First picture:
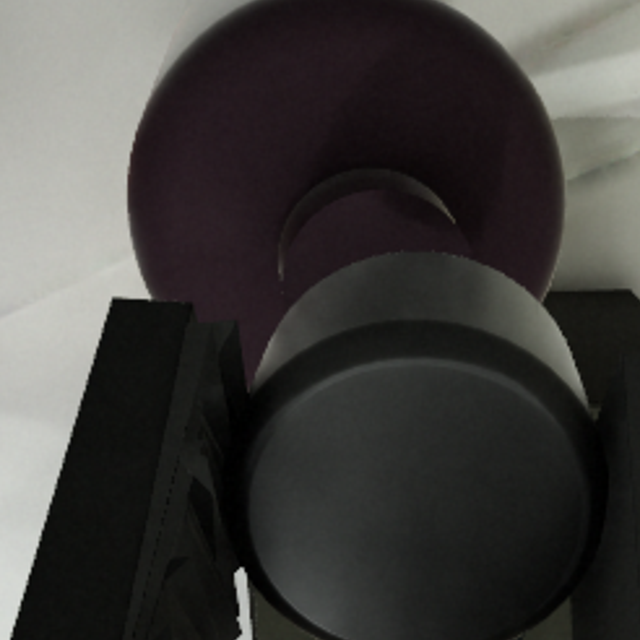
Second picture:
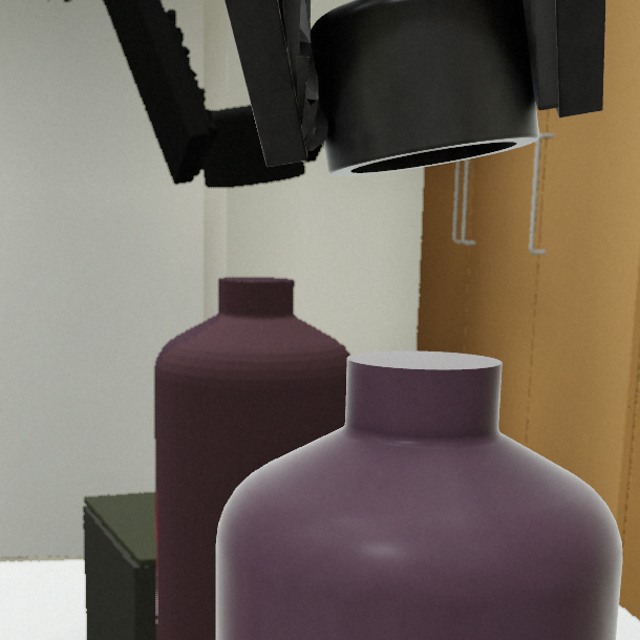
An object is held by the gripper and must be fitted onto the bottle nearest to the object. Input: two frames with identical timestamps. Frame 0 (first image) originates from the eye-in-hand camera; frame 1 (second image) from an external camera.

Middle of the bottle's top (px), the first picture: [380, 286]
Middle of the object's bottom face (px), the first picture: [419, 406]
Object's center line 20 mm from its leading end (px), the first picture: [417, 499]
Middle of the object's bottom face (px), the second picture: [432, 158]
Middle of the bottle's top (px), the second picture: [424, 359]
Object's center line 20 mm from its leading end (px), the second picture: [416, 28]
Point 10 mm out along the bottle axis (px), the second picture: [426, 299]
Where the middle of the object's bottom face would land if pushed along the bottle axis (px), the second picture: [424, 360]
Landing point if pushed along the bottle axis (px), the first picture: [380, 297]
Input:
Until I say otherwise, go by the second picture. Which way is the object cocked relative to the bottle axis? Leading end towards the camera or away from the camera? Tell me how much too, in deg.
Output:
Towards, 2 deg
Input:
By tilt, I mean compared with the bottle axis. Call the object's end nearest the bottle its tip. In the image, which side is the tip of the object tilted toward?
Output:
Right
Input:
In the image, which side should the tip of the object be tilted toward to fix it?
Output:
Left
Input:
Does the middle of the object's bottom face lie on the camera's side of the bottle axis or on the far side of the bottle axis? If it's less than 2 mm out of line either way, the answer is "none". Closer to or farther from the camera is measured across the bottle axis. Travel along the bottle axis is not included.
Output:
none
